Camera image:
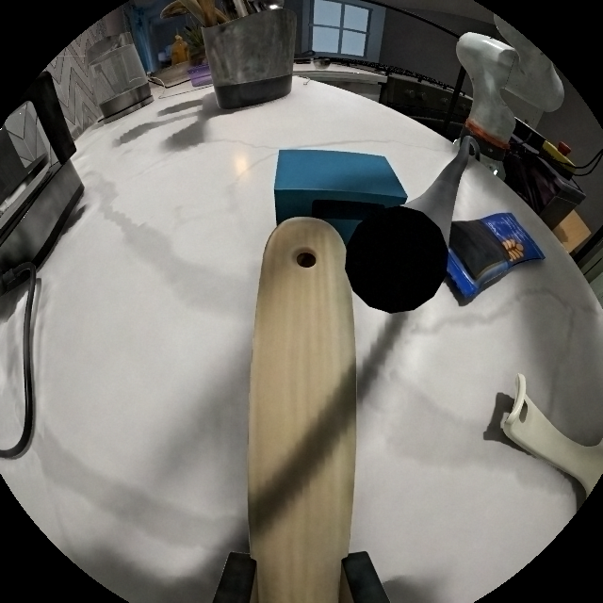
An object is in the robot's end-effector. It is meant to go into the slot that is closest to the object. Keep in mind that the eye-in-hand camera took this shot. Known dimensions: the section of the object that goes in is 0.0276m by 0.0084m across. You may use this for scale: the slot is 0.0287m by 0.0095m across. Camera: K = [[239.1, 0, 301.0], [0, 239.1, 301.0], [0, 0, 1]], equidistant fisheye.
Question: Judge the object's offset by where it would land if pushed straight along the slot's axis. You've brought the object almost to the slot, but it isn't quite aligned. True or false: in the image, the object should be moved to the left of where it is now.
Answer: False

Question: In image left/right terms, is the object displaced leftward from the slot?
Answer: Yes

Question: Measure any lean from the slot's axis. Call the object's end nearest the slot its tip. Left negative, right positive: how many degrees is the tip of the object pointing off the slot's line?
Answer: 3°

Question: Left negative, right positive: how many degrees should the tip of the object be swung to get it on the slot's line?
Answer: -3°

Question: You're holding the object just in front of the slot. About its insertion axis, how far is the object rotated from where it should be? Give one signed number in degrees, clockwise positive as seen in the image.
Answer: +2°

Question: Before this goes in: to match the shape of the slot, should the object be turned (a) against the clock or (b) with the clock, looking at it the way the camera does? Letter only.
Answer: a
